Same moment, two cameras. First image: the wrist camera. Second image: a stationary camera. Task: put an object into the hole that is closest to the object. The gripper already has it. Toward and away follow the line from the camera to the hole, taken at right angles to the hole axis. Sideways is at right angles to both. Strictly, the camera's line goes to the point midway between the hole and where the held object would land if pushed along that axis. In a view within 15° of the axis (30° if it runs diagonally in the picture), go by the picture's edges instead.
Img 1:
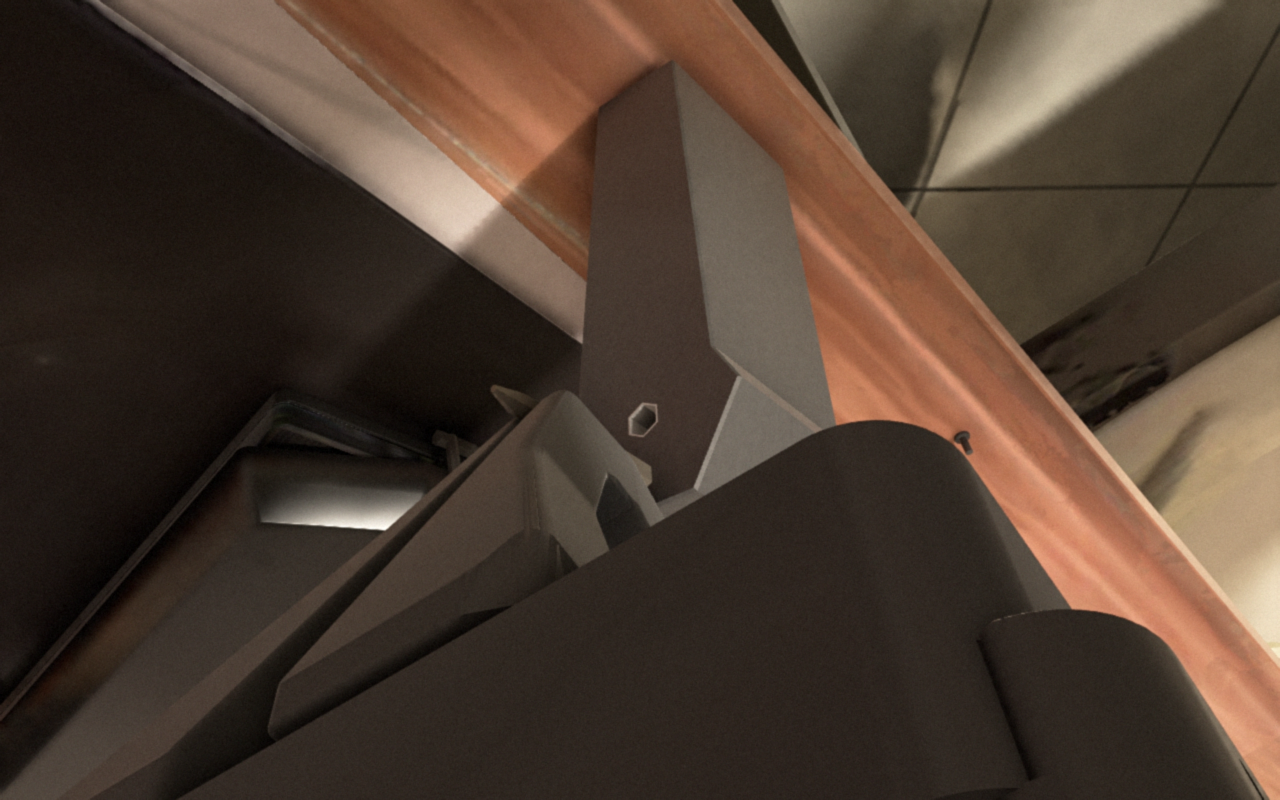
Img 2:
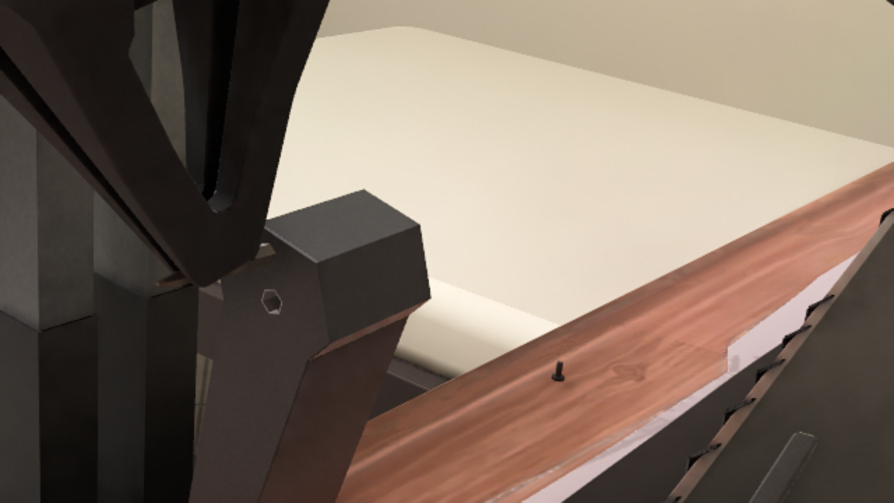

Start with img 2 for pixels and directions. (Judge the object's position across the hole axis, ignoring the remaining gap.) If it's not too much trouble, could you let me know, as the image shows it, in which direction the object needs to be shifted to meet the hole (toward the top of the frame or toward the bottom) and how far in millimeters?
Toward the bottom of the frame, 9.3 mm
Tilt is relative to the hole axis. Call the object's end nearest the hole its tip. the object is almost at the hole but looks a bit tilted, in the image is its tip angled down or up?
its tip is angled down.
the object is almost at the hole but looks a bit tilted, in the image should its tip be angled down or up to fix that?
its tip should be angled up.
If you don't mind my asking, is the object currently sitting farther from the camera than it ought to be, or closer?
closer
